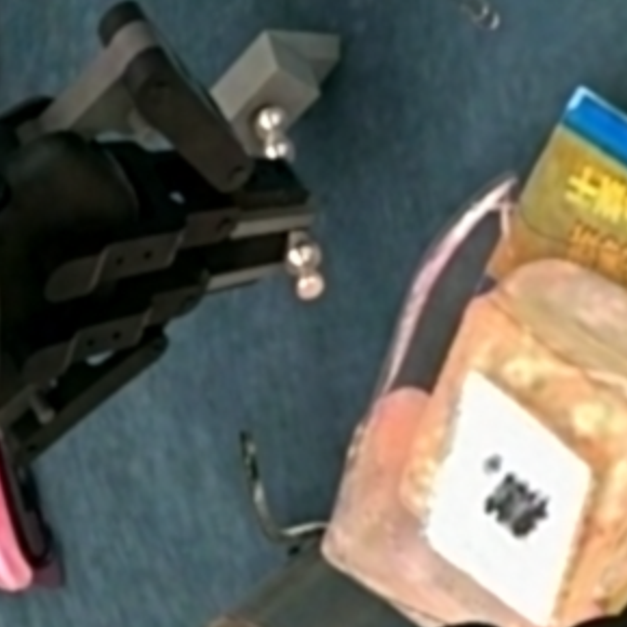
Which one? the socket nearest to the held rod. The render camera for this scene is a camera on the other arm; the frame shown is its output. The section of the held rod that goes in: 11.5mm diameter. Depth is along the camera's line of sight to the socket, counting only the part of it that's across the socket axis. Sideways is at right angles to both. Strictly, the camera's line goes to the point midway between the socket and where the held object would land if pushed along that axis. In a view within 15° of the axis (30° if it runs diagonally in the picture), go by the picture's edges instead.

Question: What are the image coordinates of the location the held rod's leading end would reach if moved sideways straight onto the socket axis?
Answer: [266, 131]
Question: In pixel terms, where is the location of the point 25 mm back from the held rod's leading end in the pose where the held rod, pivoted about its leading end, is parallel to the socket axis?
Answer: [288, 170]
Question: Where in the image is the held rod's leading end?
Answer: [271, 120]
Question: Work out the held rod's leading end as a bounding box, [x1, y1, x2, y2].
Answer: [255, 106, 286, 133]
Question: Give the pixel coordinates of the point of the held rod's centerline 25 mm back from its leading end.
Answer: [280, 167]
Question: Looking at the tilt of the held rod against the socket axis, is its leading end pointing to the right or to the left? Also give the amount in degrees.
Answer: 4.6° right
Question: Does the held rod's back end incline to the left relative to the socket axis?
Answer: yes
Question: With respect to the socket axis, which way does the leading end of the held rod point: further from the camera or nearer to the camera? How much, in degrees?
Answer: 6.4° further
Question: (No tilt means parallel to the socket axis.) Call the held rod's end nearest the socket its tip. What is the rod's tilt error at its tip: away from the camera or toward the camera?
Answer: The tip is off by 6.4° away from the camera.
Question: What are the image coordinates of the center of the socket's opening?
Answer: [262, 118]
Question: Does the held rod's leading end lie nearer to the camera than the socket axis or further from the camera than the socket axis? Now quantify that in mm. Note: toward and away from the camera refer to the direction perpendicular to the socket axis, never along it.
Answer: 4 mm nearer
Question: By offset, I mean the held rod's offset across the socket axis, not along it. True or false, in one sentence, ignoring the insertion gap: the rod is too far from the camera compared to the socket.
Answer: False, it is not too far from the camera.
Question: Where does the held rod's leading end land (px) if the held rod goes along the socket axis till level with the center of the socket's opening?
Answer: [267, 107]
